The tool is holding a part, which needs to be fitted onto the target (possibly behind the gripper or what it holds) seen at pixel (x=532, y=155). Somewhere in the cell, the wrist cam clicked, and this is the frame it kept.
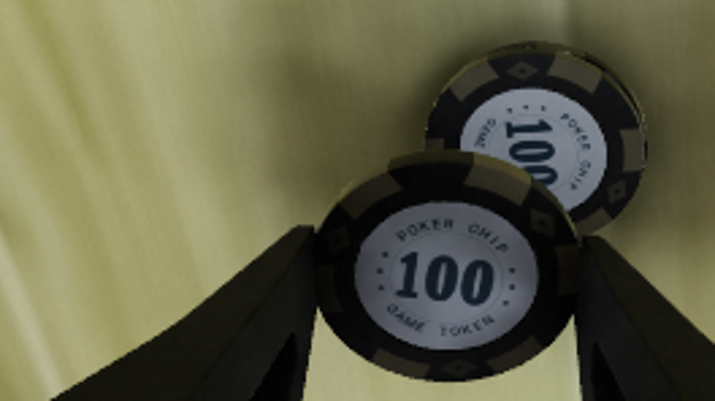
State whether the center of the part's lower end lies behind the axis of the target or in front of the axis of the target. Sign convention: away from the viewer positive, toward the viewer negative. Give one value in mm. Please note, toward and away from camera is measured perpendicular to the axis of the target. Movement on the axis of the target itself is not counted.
4.0
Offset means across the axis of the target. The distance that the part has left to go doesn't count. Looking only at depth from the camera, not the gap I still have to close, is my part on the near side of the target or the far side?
It's on the far side.
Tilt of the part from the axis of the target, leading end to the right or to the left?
left
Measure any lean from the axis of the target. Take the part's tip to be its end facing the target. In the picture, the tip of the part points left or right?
left
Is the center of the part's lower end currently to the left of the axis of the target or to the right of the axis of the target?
left
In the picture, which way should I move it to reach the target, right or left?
right
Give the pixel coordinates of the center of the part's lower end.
(446, 264)
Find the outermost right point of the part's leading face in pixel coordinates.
(578, 278)
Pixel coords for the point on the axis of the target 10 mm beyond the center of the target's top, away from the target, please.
(529, 186)
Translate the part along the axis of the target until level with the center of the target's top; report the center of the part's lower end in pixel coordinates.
(470, 163)
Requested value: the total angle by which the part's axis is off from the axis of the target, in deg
7°
